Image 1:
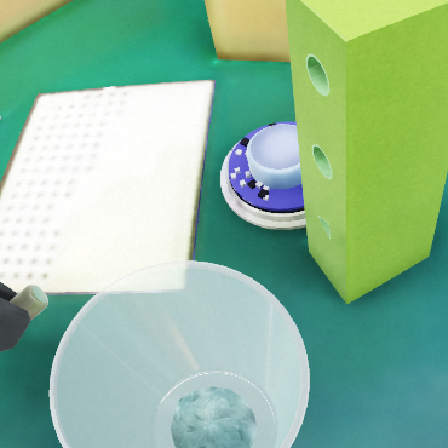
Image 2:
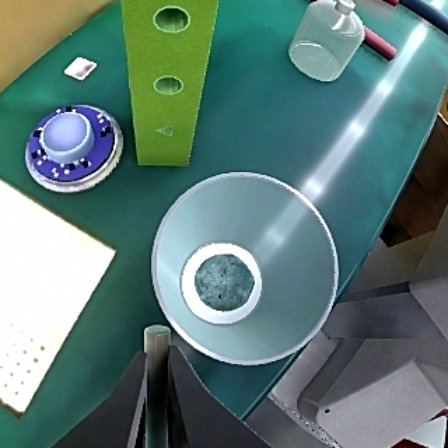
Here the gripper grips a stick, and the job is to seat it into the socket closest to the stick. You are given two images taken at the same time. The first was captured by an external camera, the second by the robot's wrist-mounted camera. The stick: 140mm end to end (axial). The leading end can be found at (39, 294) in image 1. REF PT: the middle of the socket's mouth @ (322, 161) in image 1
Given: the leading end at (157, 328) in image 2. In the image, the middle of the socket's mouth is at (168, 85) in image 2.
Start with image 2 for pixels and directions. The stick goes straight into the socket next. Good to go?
No. Swing the stick's rear end 19° nearer to the camera, pivoting on its leading end. Move the stick 2.3 mm to the right. Then push it straight in.
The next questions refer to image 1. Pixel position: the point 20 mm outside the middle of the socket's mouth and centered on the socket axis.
(265, 189)
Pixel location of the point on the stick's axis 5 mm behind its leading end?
(28, 303)
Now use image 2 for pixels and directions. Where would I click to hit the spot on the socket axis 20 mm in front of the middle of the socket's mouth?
(168, 124)
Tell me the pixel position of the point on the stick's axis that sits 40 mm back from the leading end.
(156, 429)
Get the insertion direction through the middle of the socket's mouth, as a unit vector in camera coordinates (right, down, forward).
[0.02, -0.98, 0.19]
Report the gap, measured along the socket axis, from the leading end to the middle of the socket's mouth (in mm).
94.6 mm
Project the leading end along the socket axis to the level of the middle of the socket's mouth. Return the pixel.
(162, 85)
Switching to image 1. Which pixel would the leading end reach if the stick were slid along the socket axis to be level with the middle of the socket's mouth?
(318, 156)
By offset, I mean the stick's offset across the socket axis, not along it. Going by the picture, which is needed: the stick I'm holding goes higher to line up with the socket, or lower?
lower
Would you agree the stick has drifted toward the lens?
No
